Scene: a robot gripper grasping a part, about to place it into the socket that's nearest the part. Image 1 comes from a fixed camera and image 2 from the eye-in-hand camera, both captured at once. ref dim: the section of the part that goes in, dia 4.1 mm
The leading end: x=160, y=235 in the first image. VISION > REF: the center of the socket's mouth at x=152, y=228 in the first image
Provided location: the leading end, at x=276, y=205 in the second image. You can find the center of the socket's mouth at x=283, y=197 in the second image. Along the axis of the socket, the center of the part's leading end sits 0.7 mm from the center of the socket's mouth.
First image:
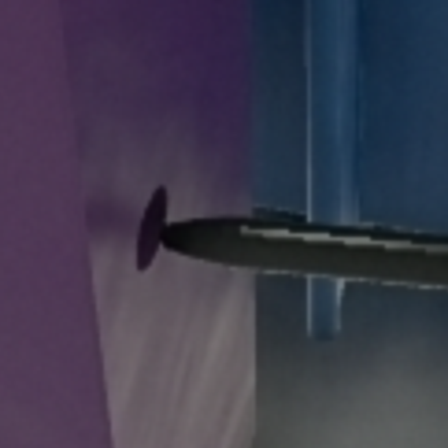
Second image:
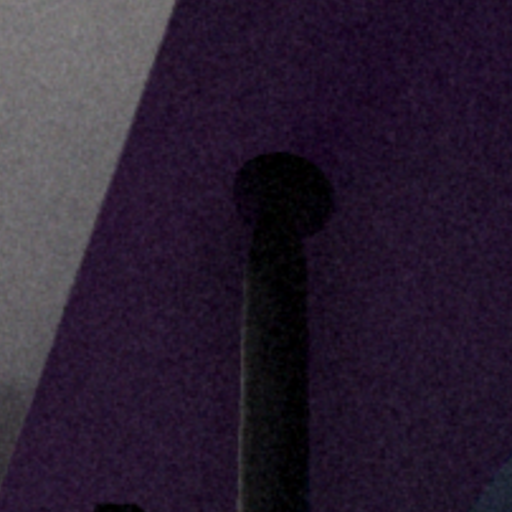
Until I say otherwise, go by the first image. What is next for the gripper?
Swing the part's back end 9° toward the bottom of the picture and 8° to the near side, pivoting on its leading end. Then slide it straight in.
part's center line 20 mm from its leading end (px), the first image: x=419, y=259
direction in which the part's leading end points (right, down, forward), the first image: [-0.98, -0.10, 0.18]
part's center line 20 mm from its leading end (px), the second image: x=274, y=430
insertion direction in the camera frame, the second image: [0.24, -0.73, 0.64]
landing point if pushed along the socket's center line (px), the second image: x=278, y=199
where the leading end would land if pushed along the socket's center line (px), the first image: x=151, y=233
